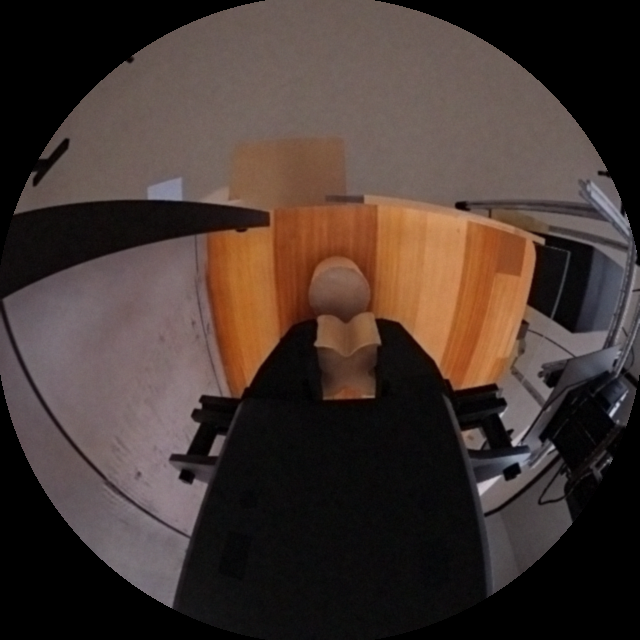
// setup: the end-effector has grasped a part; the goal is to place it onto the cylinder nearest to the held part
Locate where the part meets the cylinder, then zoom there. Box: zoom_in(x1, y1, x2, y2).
zoom_in(290, 260, 480, 450)
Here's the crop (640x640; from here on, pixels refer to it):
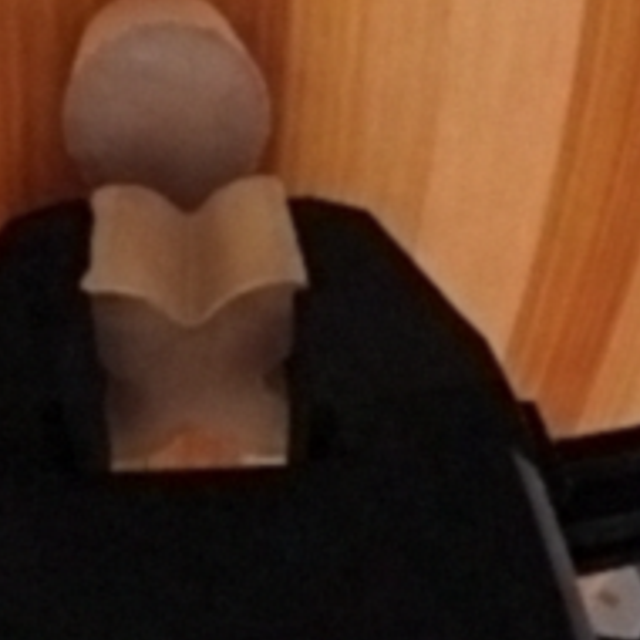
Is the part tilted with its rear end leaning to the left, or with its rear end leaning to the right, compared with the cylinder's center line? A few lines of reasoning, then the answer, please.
Leading end at (190, 261)
20 mm back along its center line: (192, 352)
If it were straight, that would be at (202, 348)
The difference has a component of 10.9 px to the left
At about 8.96 px/mm, that's 10.9 / 8.96 = 1.2 mm
Its rear end leans asin(1.2 / 20) = 3° that way, so its leading end points to the right
Final answer: Left
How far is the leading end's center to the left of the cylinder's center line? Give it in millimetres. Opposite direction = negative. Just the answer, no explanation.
-0.5
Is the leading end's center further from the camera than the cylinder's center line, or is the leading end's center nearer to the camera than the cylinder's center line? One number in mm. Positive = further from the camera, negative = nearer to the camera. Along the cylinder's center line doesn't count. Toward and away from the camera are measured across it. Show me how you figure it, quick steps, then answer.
Leading end at (190, 261), cylinder at (167, 122)
Gap along the axis ≈ 10.2 mm
Pushed straight on, it lands at (186, 227)
Its miss has a component of 107.6 px further from the camera
Scale that way ≈ 6.51 px/mm
Offset = 107.6 / 6.51 = 16.5 mm
Final answer: 16.5
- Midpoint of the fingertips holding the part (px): (190, 269)
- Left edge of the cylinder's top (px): (64, 137)
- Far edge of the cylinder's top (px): (180, 216)
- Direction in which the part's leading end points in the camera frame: [0.09, -0.44, 0.89]
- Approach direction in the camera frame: [0.04, -0.41, 0.91]
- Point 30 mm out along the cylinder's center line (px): (179, 215)
